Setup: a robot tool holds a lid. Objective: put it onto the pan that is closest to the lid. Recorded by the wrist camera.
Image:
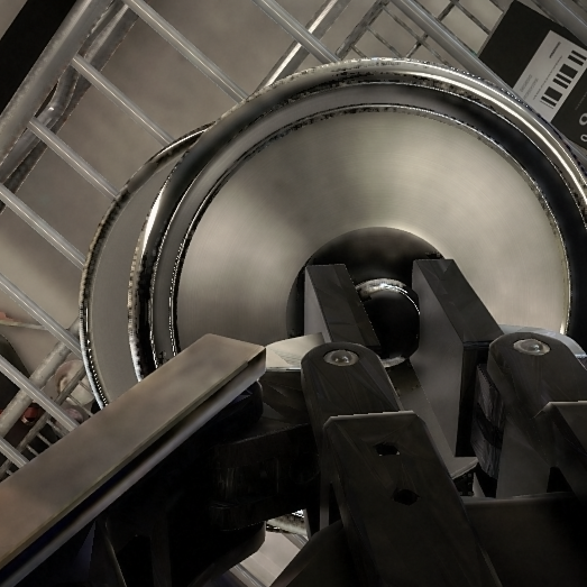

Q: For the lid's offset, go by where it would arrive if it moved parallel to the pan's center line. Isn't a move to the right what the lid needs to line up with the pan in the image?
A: No
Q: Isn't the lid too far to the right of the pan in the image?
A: Yes
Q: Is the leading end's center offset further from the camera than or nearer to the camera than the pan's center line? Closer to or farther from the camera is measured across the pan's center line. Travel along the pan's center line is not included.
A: nearer
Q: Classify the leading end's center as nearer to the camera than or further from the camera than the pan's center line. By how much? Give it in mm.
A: nearer, 15.4 mm
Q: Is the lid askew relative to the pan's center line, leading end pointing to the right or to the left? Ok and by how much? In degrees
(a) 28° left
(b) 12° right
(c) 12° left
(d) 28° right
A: c
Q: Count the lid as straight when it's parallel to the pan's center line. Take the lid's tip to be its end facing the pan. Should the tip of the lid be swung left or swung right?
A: It should be swung right.
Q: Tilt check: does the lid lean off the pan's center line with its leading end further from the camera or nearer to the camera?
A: further
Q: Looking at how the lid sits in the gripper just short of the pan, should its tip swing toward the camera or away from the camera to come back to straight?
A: Its tip should swing 8° toward the camera.
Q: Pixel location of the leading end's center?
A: (370, 312)
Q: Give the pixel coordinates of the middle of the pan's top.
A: (283, 338)
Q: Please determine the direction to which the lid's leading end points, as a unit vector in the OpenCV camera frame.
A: [-0.04, -0.24, 0.97]
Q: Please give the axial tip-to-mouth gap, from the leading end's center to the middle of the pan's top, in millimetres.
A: 11.0 mm
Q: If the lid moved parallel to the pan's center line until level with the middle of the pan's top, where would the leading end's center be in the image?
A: (373, 300)
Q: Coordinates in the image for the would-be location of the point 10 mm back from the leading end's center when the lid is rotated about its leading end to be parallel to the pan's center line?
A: (367, 324)
